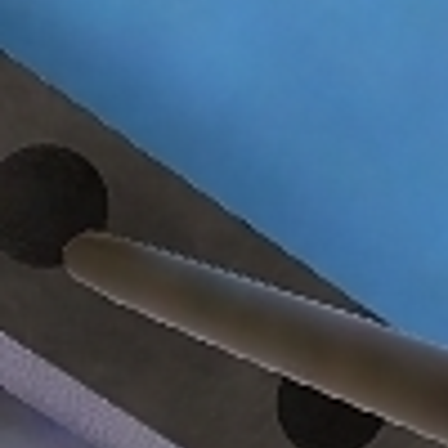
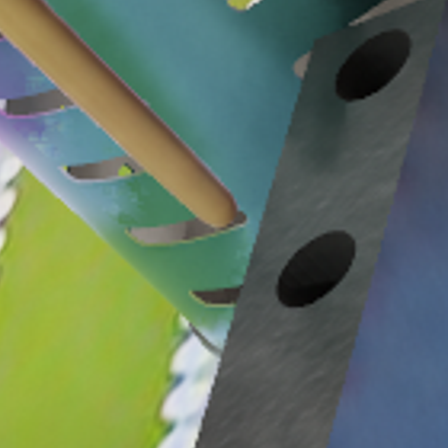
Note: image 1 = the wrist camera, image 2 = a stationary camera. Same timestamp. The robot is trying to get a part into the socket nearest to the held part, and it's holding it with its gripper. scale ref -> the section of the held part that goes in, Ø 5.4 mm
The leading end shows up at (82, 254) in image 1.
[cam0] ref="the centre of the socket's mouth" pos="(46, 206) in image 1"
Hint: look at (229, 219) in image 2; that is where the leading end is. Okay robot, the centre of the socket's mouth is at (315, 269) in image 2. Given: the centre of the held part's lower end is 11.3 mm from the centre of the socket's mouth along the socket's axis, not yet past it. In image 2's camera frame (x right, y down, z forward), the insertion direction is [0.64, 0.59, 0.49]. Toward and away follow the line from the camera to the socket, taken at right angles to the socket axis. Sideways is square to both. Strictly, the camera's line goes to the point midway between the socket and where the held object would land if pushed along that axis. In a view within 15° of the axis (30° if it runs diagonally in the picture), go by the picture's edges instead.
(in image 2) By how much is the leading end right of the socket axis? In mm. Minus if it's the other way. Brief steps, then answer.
Leading end at (229, 219), socket at (315, 269)
Gap along the axis ≈ 11.3 mm
Pushed straight in, it lands at (291, 283)
Its miss has a component of 27.3 px left
Scale that way ≈ 9.26 px/mm
Offset = 27.3 / 9.26 = 2.9 mm
Final answer: -2.9
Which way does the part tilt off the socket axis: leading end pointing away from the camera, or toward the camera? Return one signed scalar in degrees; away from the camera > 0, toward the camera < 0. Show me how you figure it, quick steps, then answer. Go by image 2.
Leading end at (229, 219)
20 mm back along its center line: (109, 99)
If it were straight, that would be at (115, 100)
The difference has a component of 4.7 px away from the camera
At about 4.49 px/mm, that's 4.7 / 4.49 = 1.0 mm
Its back end leans asin(1.0 / 20) = 3° that way, so its leading end points toward the camera
Final answer: -3
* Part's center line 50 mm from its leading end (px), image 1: (296, 334)
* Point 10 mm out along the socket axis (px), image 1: (88, 215)
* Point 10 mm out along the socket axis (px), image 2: (261, 212)
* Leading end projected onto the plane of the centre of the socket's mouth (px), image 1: (35, 242)
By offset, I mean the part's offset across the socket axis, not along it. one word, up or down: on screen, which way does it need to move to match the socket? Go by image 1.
up
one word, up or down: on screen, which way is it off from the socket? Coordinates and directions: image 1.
down
